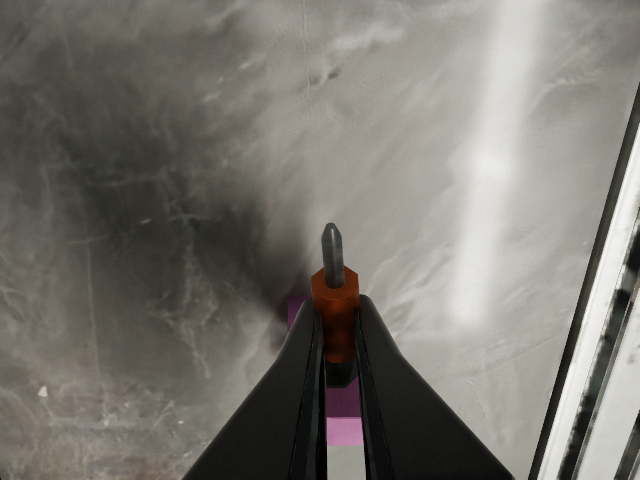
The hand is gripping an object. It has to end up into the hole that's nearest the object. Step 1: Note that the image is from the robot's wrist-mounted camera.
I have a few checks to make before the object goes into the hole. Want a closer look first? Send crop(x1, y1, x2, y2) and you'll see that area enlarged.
crop(200, 170, 450, 420)
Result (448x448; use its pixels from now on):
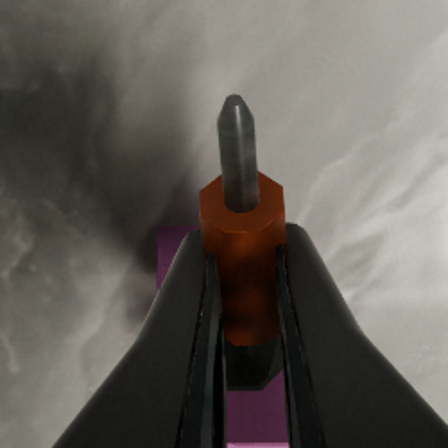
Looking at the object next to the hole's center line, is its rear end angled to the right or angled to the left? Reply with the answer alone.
Left
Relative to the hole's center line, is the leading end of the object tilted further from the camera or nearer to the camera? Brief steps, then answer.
Leading end at (250, 314)
30 mm back along its center line: (240, 183)
If it were straight, that would be at (266, 228)
The difference has a component of 44.2 px further from the camera
At about 6.46 px/mm, that's 44.2 / 6.46 = 6.8 mm
Its rear end leans asin(6.8 / 30) = 13° that way, so its leading end points nearer to the camera
Final answer: Nearer
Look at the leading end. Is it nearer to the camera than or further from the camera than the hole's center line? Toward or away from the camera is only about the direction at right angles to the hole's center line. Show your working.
Leading end at (250, 314), hole at (240, 346)
Gap along the axis ≈ 20.2 mm
Pushed straight in, it lands at (241, 360)
Its miss has a component of 13.1 px nearer to the camera
Scale that way ≈ 5.53 px/mm
Offset = 13.1 / 5.53 = 2.4 mm
Final answer: Nearer
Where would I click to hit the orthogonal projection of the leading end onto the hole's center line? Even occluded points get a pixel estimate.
(248, 300)
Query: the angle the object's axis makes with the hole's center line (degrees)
16
